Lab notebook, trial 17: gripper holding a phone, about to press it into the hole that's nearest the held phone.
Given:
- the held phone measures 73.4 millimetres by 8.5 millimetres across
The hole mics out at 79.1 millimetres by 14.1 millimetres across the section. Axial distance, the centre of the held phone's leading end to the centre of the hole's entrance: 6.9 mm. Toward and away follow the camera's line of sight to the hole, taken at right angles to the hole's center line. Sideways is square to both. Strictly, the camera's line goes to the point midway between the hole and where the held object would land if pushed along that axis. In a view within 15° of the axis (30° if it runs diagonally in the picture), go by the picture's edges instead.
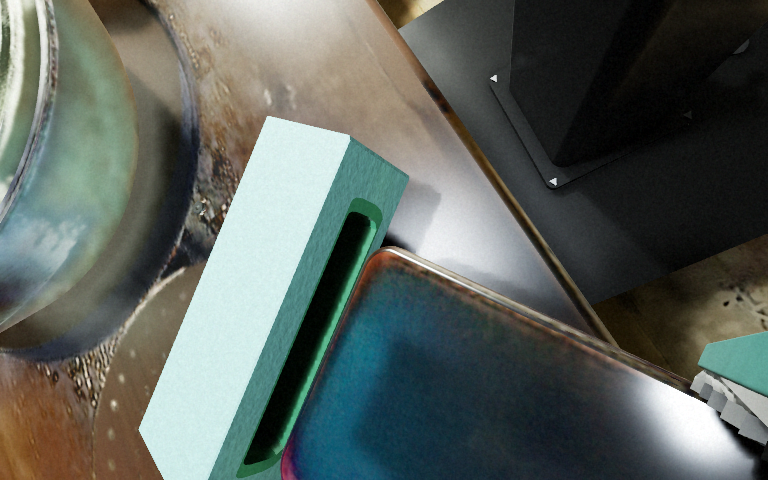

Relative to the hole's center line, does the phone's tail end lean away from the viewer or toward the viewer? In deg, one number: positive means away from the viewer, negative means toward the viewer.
0
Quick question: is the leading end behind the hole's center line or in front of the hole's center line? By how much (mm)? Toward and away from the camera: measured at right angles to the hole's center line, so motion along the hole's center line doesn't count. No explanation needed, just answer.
2.4 mm behind
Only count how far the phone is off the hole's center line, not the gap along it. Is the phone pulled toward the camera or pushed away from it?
pushed
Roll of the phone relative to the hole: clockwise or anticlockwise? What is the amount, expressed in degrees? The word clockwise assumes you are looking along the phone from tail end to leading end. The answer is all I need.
1 deg clockwise
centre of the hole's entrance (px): x=313, y=339
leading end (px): x=330, y=356
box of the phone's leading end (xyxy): [274, 248, 384, 463]
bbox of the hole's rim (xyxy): [241, 208, 379, 467]
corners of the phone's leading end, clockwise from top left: x=368, y=248, x=384, y=253, x=295, y=456, x=274, y=463
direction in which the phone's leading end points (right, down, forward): [-0.72, -0.33, 0.61]
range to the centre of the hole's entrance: 11.6 cm
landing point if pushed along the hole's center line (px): x=315, y=344
